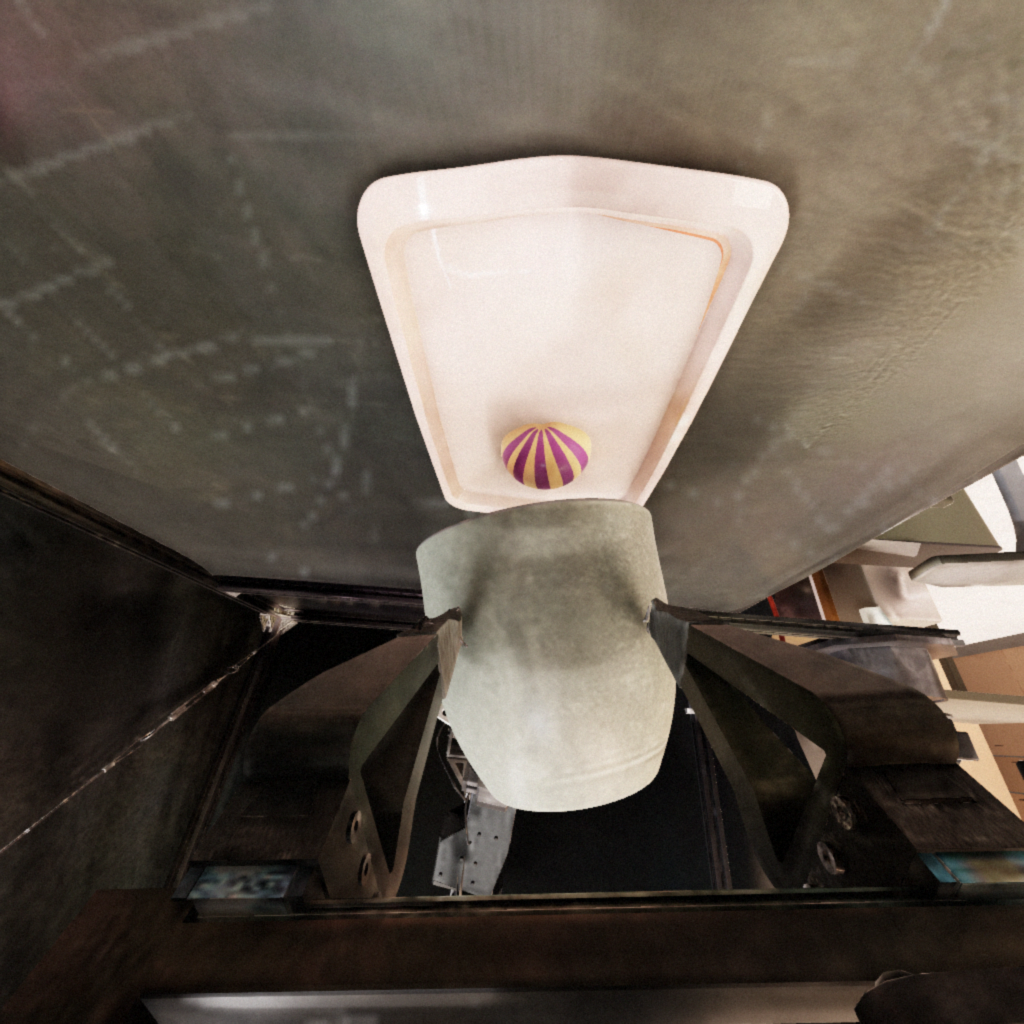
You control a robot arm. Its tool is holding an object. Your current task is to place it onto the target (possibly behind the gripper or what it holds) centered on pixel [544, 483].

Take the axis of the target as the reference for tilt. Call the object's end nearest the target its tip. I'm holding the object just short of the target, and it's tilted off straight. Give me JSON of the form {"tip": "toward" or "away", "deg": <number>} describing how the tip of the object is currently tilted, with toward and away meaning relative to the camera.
{"tip": "toward", "deg": 11.6}

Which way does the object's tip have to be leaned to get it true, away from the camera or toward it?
Away

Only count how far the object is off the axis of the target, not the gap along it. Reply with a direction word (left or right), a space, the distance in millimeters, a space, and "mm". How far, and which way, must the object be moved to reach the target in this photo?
right 4 mm

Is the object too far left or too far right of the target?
left

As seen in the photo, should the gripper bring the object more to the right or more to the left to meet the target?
It should bring it more to the right.

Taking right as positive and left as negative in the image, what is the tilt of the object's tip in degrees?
-12.6°

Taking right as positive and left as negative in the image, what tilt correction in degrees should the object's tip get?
12.6°

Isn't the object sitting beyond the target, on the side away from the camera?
No
